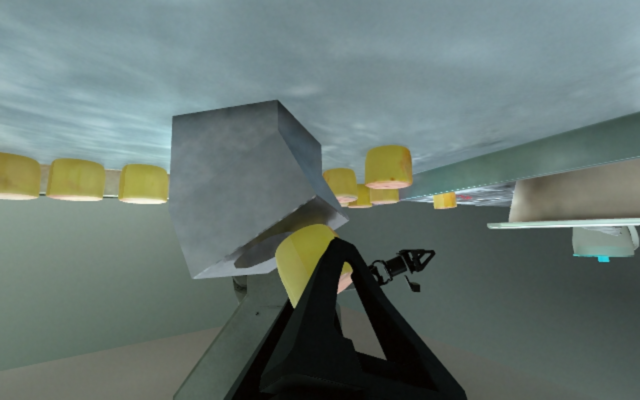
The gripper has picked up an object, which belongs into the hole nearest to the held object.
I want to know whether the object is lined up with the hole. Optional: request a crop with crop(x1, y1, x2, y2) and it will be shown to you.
crop(200, 130, 400, 330)
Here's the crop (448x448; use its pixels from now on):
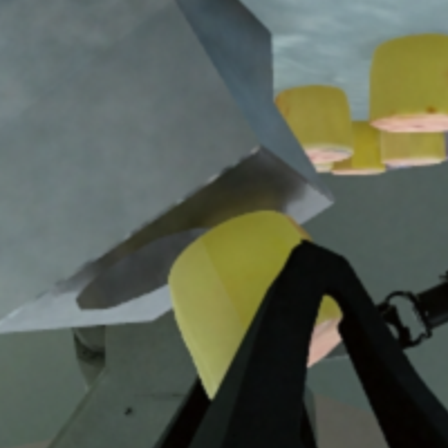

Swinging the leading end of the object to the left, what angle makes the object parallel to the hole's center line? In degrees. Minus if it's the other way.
2

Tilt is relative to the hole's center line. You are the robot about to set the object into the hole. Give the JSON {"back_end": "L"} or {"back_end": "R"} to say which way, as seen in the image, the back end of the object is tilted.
{"back_end": "L"}

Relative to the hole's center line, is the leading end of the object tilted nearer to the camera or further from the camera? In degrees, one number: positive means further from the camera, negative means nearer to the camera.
8

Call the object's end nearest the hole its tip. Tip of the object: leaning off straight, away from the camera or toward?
Away

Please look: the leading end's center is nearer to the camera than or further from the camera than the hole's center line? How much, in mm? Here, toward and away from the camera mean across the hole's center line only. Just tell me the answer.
0.7 mm nearer
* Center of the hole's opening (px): (150, 270)
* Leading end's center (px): (228, 246)
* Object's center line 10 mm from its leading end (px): (245, 280)
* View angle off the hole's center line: 74 degrees
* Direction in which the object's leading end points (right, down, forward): [-0.45, -0.76, 0.48]
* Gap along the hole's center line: 4.2 mm
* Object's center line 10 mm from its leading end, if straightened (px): (247, 281)
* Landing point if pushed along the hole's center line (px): (221, 232)
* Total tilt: 8 degrees
